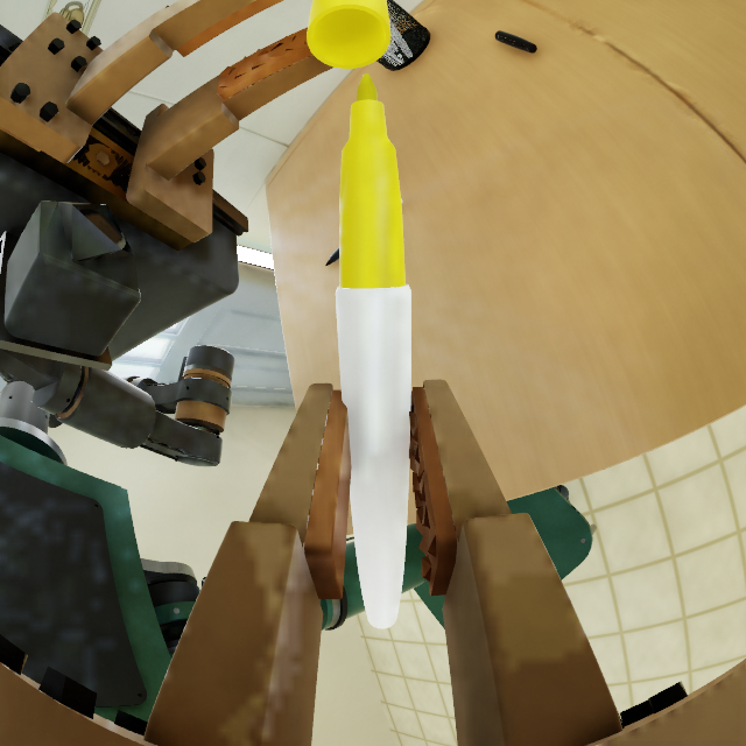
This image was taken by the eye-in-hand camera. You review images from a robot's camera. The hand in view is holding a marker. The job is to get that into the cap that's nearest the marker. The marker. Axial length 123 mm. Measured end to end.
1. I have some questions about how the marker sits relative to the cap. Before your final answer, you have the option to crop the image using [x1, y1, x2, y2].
[250, 0, 510, 260]
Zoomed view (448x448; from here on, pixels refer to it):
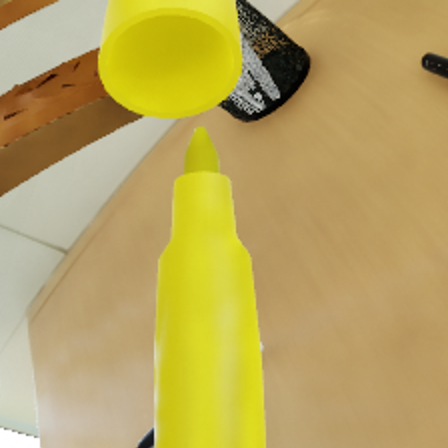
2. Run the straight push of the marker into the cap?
Not yet. Swing the marker's tail end 29° closer to the camera, pivoting on its leading end. Shift the marker 2.7 mm left and 5.7 mm closer to the camera. Then guide it straight in.
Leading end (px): (200, 129)
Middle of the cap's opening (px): (170, 65)
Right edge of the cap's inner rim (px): (234, 64)
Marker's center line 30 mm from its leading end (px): (209, 427)
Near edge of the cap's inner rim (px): (168, 14)
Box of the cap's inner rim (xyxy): [106, 14, 233, 112]
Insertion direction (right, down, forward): [-0.04, -0.98, 0.17]
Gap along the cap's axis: 3.6 mm
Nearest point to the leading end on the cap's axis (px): (170, 82)
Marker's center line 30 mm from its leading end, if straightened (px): (211, 371)
